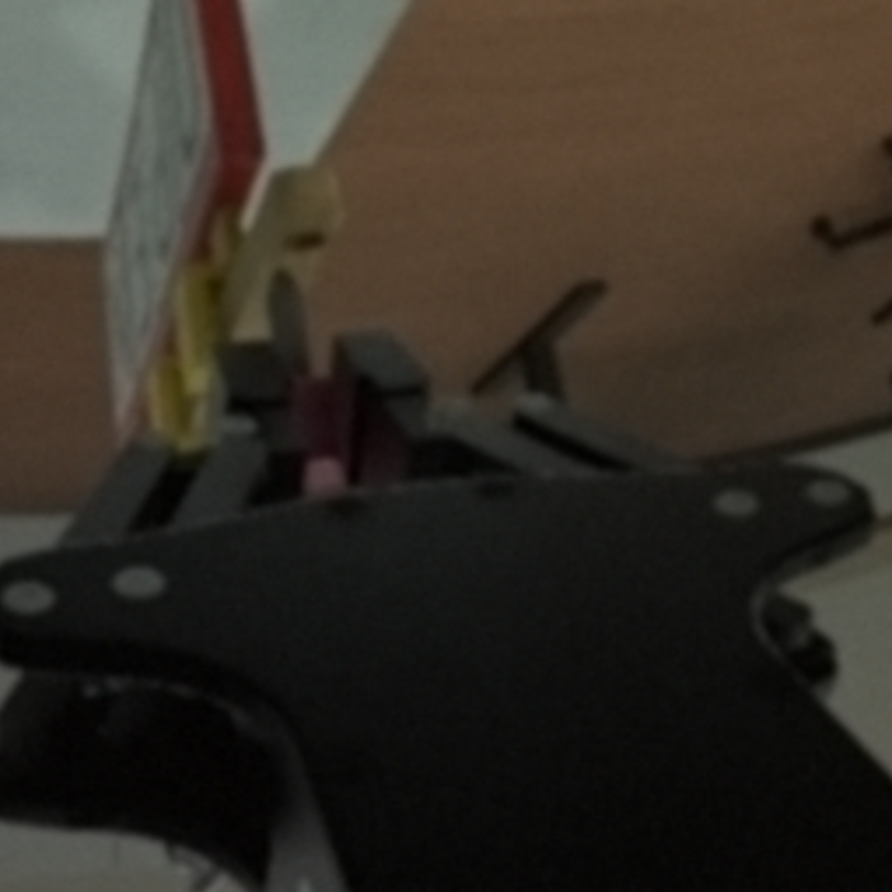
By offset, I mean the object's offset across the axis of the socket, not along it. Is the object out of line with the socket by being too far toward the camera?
No

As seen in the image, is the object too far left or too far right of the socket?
Too far left

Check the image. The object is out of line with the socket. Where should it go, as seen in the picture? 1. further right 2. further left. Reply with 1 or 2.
1
